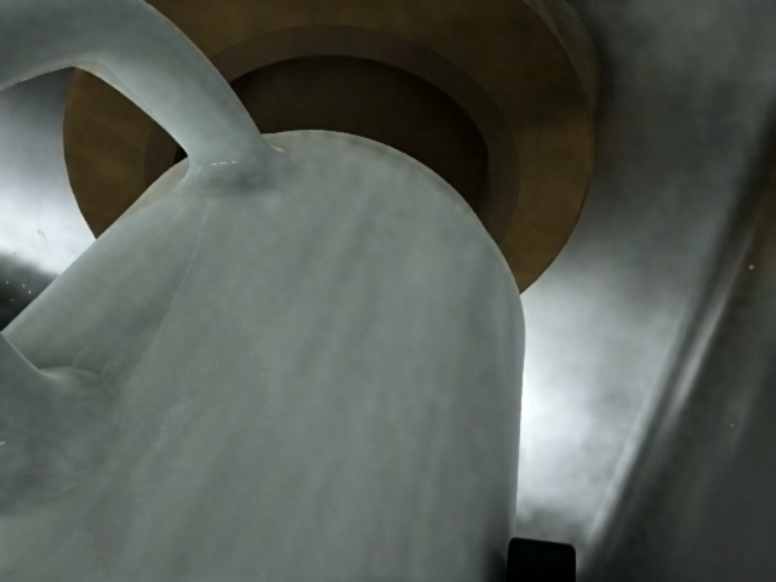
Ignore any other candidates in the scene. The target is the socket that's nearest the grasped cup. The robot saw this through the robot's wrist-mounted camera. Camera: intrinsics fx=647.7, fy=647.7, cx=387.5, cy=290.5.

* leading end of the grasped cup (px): [340, 274]
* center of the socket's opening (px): [336, 204]
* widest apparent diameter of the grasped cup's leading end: 325 px
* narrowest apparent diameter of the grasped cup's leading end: 241 px
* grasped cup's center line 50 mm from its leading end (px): [247, 484]
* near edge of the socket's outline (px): [338, 55]
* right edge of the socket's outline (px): [491, 208]
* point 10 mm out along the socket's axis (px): [335, 232]
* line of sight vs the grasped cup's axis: 42°
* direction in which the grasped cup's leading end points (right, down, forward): [0.22, -0.63, 0.74]
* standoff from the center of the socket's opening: 28.2 mm
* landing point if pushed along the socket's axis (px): [341, 188]
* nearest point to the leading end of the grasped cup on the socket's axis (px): [334, 291]
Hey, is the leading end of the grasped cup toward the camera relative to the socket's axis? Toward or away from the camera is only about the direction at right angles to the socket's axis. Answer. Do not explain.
yes
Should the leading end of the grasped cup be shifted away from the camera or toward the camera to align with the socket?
away
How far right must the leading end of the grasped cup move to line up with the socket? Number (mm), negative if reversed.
-1.3
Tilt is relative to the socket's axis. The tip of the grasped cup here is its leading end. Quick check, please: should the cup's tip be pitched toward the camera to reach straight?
Yes
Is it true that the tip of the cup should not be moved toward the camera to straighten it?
No
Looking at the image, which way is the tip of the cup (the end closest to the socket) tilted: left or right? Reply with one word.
right
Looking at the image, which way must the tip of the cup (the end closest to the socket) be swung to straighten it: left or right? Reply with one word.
left
